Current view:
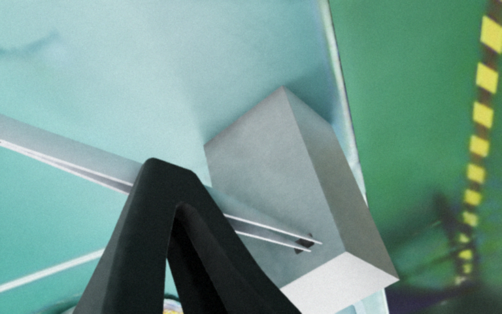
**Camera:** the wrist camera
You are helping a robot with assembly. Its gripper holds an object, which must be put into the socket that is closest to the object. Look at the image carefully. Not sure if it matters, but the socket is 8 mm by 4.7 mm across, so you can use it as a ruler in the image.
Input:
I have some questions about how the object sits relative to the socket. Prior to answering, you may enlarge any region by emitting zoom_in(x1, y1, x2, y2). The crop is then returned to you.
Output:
zoom_in(230, 150, 380, 300)
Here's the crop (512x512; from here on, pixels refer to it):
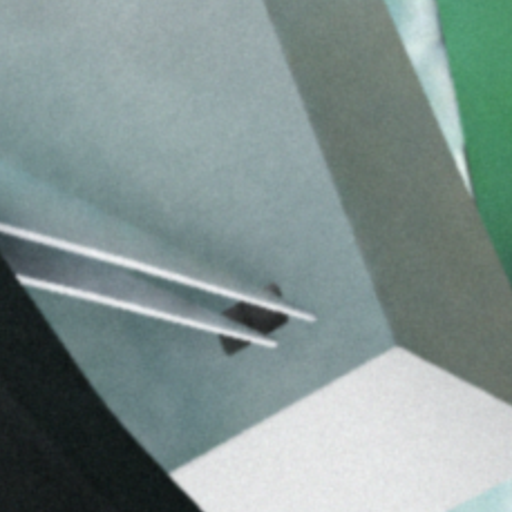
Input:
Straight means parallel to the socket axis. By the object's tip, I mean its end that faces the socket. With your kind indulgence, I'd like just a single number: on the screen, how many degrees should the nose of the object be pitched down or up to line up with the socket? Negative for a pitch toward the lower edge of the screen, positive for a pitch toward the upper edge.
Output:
-4°
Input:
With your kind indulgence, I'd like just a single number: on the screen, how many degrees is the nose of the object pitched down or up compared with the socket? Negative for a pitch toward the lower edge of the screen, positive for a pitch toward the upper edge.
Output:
+4°
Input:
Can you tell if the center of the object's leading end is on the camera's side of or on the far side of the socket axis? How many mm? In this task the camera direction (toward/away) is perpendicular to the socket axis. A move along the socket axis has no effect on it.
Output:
Camera's side, 7 mm
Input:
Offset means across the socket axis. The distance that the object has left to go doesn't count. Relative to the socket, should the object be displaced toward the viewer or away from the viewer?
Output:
Away from the viewer
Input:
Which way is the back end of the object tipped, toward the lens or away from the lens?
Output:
Away from the lens
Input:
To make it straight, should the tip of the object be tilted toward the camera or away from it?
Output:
The tip should be tilted 9° away from the camera.
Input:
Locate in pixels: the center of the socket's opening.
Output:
(251, 319)
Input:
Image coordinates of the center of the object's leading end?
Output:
(294, 330)
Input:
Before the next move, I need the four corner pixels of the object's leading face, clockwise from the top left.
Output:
(270, 341), (316, 311), (318, 318), (272, 349)
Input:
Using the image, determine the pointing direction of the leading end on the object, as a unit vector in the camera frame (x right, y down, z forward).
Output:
[0.74, 0.35, 0.57]
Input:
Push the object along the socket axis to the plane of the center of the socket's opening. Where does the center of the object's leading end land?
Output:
(310, 338)
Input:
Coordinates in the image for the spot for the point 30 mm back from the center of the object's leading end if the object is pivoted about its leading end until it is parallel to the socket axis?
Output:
(100, 233)
